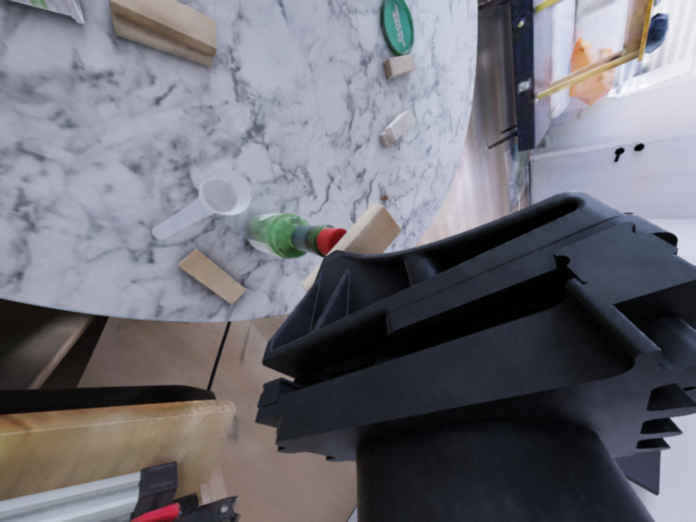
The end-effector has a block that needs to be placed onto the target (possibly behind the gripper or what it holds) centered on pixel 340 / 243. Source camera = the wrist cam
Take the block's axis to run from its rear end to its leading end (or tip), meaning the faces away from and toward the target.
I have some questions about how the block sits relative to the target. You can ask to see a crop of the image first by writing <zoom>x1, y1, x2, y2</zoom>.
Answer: <zoom>240, 160, 420, 340</zoom>
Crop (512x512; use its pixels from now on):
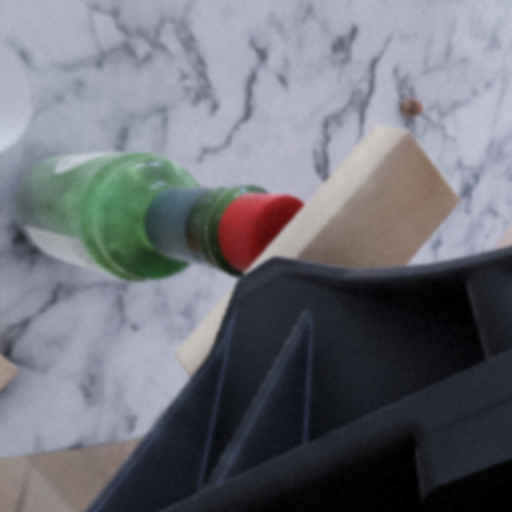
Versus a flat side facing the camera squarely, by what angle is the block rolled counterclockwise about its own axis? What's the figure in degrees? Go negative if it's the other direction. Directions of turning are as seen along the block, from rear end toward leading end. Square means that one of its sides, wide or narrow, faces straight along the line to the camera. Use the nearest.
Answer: -12
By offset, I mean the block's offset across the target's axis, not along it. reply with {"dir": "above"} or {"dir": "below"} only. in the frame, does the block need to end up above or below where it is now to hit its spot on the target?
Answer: {"dir": "above"}
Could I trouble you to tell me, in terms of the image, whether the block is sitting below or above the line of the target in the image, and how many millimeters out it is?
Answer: Below, 6.8 mm
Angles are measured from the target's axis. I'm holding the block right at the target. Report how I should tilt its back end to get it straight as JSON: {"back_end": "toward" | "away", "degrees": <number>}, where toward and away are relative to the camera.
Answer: {"back_end": "away", "degrees": 11}
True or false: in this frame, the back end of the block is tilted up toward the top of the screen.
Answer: False
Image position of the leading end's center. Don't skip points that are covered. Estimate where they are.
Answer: x=307, y=267
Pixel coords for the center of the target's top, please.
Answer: x=285, y=237
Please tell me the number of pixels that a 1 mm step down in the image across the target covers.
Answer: 3.7
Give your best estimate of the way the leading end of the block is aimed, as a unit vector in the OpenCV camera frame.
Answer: [-0.44, -0.29, 0.85]
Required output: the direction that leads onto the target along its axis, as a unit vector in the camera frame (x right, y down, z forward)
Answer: [-0.63, -0.14, 0.77]
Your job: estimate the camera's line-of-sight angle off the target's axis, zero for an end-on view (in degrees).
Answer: 37°
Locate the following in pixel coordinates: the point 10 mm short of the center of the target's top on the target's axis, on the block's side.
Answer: x=308, y=240
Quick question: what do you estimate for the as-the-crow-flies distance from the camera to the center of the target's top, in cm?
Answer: 17.1 cm
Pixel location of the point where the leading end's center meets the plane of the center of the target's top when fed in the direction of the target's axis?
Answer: x=279, y=262
